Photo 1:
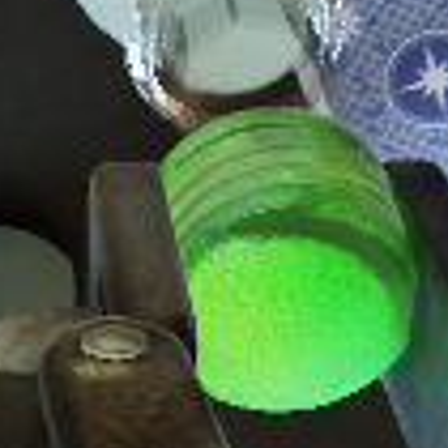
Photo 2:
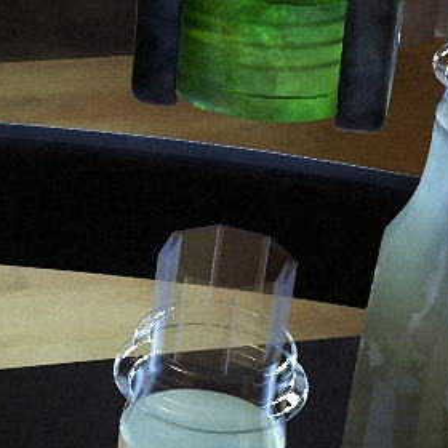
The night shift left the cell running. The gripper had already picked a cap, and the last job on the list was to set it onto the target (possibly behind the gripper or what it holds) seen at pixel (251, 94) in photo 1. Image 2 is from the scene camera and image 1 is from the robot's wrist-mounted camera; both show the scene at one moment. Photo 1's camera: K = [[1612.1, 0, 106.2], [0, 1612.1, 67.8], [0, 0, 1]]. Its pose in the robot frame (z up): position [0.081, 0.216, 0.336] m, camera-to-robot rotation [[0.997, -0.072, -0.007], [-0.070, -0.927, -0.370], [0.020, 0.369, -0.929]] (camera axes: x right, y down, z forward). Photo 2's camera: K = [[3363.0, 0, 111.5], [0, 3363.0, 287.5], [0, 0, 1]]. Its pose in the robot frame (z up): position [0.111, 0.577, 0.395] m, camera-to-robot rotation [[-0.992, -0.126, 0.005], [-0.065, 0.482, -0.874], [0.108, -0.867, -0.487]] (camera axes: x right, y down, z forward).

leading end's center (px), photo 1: (266, 208)
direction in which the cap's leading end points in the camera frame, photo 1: [-0.06, -0.51, 0.86]
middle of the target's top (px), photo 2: (228, 258)
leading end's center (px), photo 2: (259, 95)
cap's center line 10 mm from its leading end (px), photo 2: (266, 28)
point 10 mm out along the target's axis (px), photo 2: (236, 198)
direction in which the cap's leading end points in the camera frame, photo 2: [-0.09, 0.94, 0.34]
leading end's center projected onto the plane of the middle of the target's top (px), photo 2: (236, 252)
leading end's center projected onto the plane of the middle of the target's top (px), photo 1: (241, 110)
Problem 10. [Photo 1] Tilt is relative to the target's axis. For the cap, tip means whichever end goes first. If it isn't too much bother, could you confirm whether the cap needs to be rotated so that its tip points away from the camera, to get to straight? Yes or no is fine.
Yes
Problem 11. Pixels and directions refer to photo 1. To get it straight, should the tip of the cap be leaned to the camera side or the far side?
Lean it 9.3° to the far side.
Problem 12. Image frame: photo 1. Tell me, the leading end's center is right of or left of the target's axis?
left
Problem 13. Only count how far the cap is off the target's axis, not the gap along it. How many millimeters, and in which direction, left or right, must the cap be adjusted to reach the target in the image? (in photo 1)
1.6 mm, right
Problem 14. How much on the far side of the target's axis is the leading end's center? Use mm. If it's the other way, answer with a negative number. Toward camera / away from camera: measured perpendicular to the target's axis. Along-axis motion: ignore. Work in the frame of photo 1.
1.6
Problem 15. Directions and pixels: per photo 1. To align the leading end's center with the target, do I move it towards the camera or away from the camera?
towards
